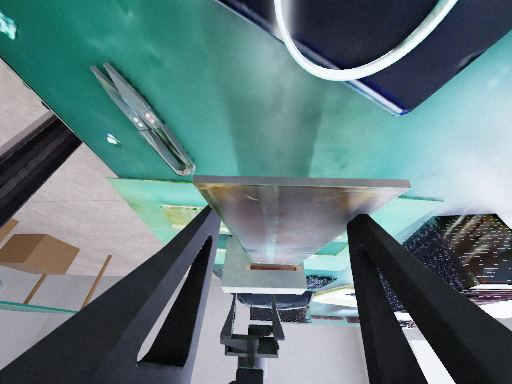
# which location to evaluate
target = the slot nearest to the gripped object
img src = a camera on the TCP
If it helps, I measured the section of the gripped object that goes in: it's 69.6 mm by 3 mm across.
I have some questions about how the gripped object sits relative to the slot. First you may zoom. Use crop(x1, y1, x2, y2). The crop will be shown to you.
crop(180, 130, 350, 300)
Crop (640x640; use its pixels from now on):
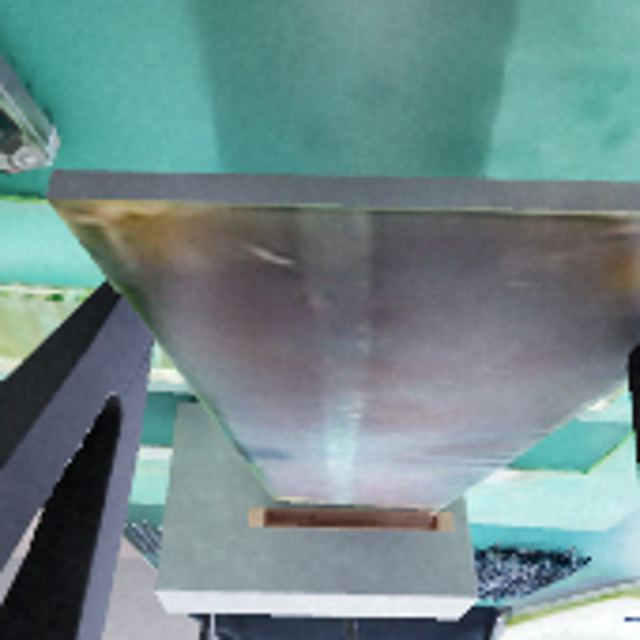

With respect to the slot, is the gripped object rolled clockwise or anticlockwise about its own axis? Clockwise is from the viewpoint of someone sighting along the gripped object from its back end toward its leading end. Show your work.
Across its leading end, its midline runs from (274, 496) to (439, 506)
Matched to the slot, that would run from (274, 500) to (438, 502)
So it's rolled about 3° clockwise
Answer: Clockwise

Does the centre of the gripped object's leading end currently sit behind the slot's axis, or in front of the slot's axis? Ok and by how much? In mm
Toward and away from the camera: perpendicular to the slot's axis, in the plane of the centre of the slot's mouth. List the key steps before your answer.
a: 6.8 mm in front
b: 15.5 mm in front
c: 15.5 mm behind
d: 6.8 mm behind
Leading end at (356, 501), slot at (351, 519)
Gap along the axis ≈ 3.0 mm
Pushed straight in, it lands at (355, 503)
Its miss has a component of 16.3 px away from the viewer
Scale that way ≈ 2.38 px/mm
Offset = 16.3 / 2.38 = 6.8 mm
Answer: d

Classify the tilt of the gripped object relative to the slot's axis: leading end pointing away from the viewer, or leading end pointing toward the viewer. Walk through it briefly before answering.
If it were straight, the gripped object would be seen about 18° from end-on
It's seen about 6° from end-on
Its back end leans 18 - 6 = 12° toward the viewer, so its leading end points away from the viewer
Answer: Away

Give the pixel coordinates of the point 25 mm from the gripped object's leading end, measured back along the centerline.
(357, 495)

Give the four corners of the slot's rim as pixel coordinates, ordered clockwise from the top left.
(264, 509), (437, 513), (438, 529), (263, 525)

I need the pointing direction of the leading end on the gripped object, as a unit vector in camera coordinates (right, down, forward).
[0.06, 0.44, 0.90]

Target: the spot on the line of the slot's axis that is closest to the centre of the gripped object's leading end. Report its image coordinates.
(351, 517)
